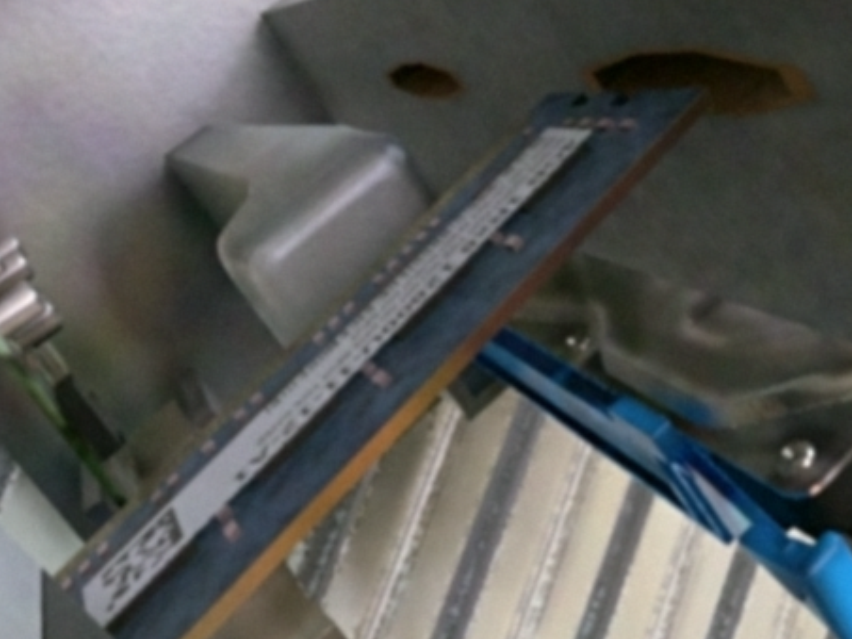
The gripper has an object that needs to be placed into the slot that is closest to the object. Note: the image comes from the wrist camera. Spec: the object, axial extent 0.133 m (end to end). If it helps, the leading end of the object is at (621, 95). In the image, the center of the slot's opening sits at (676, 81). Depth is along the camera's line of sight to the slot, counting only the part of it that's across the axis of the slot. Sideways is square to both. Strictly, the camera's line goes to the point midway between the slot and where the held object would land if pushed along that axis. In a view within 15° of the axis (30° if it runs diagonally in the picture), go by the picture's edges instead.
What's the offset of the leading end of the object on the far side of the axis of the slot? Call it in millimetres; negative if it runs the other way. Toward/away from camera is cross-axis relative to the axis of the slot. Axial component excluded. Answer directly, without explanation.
2

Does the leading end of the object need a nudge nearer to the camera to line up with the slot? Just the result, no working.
Yes

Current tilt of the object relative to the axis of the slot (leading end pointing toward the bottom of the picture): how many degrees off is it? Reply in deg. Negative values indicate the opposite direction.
-5

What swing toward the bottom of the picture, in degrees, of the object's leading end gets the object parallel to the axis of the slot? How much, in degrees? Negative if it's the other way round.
5

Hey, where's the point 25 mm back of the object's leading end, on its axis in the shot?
(437, 281)

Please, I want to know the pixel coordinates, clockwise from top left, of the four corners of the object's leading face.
(548, 92), (708, 87), (717, 99), (555, 102)

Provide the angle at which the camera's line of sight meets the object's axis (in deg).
67

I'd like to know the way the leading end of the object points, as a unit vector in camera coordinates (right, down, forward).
[0.69, -0.64, 0.34]

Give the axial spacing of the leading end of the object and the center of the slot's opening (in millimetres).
4

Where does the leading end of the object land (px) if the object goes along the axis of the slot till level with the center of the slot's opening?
(653, 69)
